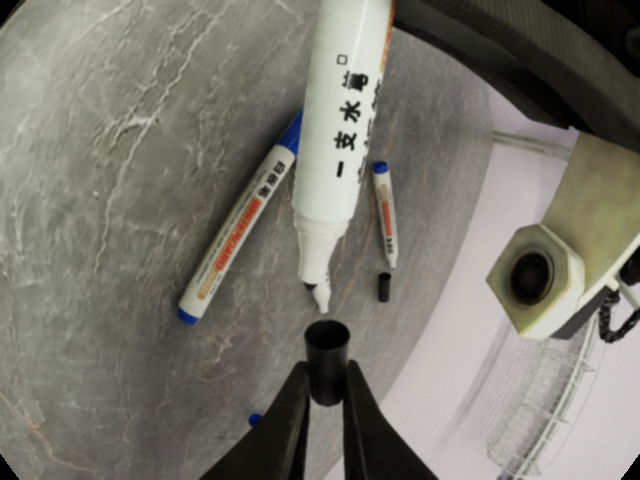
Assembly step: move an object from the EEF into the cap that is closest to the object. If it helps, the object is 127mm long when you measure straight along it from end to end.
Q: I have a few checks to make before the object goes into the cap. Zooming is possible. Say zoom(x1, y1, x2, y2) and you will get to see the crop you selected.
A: zoom(220, 160, 470, 410)
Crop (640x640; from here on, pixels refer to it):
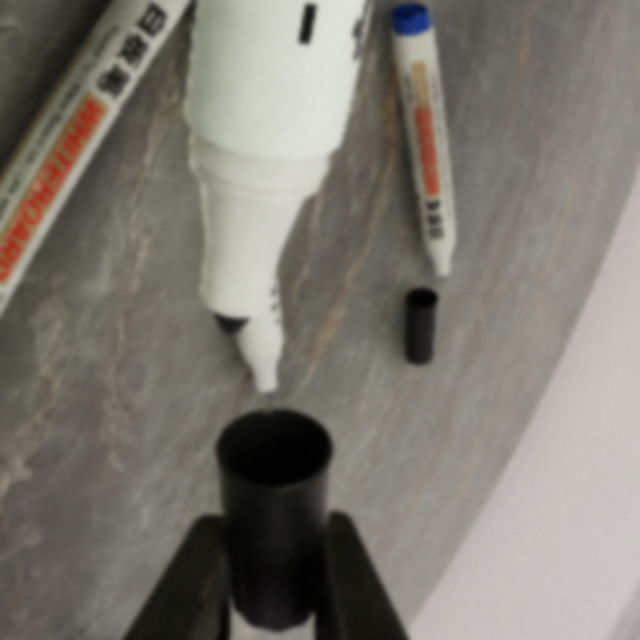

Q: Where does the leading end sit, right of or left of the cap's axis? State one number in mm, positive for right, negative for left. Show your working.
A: Leading end at [228, 332], cap at [274, 446]
Gap along the axis ≈ 17.4 mm
Pushed straight in, it lands at [235, 451]
Its miss has a component of 38.7 px left
Scale that way ≈ 8.42 px/mm
Offset = 38.7 / 8.42 = 4.6 mm
Answer: -4.6

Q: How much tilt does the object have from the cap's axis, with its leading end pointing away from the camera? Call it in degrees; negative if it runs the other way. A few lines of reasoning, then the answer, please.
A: If it were straight, the object would be seen about 55° from end-on
It's seen about 49° from end-on
Its back end leans 55 - 49 = 6° towards the camera, so its leading end points away from the camera
Answer: 6

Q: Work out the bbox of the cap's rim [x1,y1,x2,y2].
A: [223, 412, 325, 483]

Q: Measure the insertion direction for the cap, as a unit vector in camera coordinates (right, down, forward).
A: [0.03, 0.91, 0.41]

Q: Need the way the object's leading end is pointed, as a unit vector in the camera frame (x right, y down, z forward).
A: [-0.15, 0.85, 0.50]

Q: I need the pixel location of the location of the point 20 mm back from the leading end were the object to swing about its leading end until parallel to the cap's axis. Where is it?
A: [218, 150]
